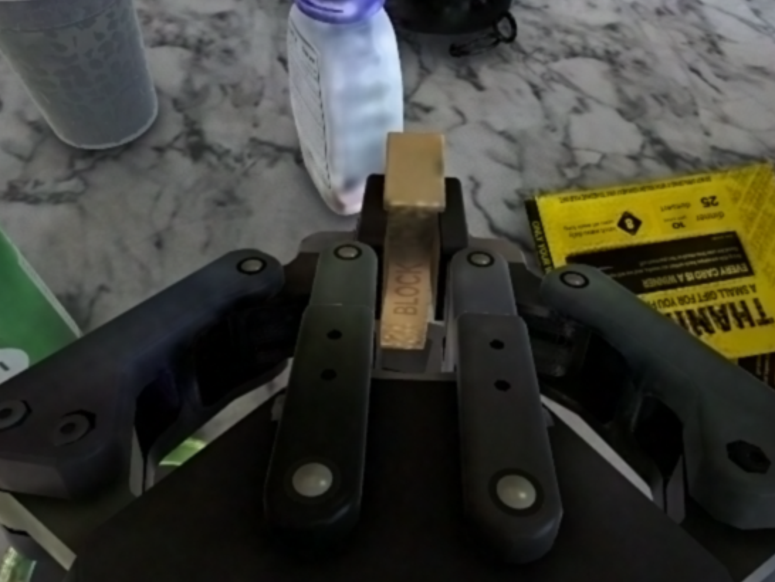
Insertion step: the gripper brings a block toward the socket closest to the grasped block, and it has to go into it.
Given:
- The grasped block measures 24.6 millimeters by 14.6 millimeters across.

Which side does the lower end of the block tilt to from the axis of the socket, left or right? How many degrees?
0°

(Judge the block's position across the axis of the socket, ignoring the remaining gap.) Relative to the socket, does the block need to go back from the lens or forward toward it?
Forward toward the lens, 3.2 mm.

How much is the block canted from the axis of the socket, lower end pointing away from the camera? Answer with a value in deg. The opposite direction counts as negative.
0

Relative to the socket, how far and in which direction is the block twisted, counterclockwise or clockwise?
It's twisted 13° counterclockwise.

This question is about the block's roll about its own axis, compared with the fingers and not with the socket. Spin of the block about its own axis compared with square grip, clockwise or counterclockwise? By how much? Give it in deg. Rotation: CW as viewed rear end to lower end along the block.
counterclockwise, 1°
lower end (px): (402, 317)
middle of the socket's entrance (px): (398, 367)
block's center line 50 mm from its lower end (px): (410, 229)
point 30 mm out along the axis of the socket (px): (402, 330)
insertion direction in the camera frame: [-0.05, 0.59, 0.81]
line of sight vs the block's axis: 29°
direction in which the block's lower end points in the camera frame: [-0.04, 0.59, 0.81]
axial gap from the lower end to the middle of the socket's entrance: 34.0 mm
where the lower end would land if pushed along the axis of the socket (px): (399, 360)
